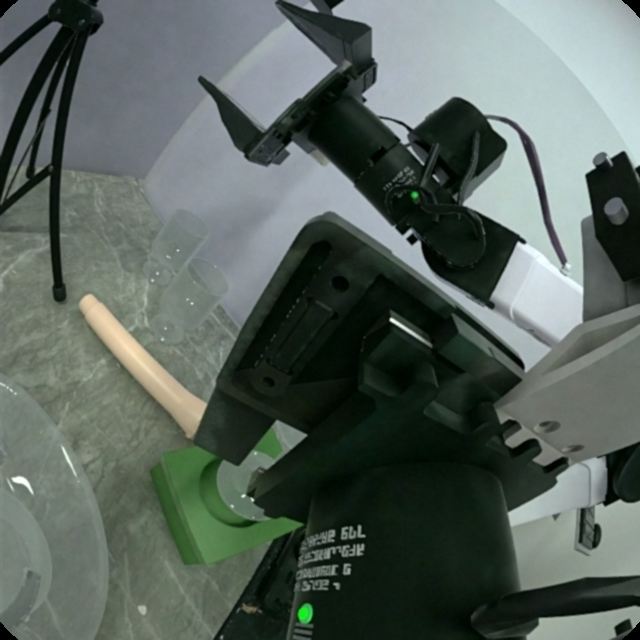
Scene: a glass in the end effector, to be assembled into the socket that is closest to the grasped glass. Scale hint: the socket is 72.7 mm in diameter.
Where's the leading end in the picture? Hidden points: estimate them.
(253, 485)

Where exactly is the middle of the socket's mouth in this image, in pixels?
(238, 489)

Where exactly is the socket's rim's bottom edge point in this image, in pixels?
(234, 527)

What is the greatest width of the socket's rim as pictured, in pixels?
80 px

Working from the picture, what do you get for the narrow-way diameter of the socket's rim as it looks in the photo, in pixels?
72 px

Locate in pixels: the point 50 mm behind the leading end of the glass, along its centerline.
(276, 463)

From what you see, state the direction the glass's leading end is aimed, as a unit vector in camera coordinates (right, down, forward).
[-0.51, 0.72, 0.48]

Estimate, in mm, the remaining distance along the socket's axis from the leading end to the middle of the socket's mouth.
Can't tell exactly from this far: probably 0 to 14 mm. A closer look would settle it.

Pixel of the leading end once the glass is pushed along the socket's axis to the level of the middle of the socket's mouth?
(250, 486)

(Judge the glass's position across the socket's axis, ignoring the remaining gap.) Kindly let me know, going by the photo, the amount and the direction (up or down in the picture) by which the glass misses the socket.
Up, 5.0 mm

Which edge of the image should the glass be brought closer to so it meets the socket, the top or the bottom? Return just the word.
bottom

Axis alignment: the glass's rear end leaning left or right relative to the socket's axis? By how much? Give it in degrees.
right, 1 deg

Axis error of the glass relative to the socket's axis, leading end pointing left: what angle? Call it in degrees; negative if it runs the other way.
1

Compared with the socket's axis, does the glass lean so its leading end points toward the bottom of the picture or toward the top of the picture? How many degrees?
down, 8 deg

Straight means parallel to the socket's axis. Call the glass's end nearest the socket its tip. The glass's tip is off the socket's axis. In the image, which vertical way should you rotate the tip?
Up
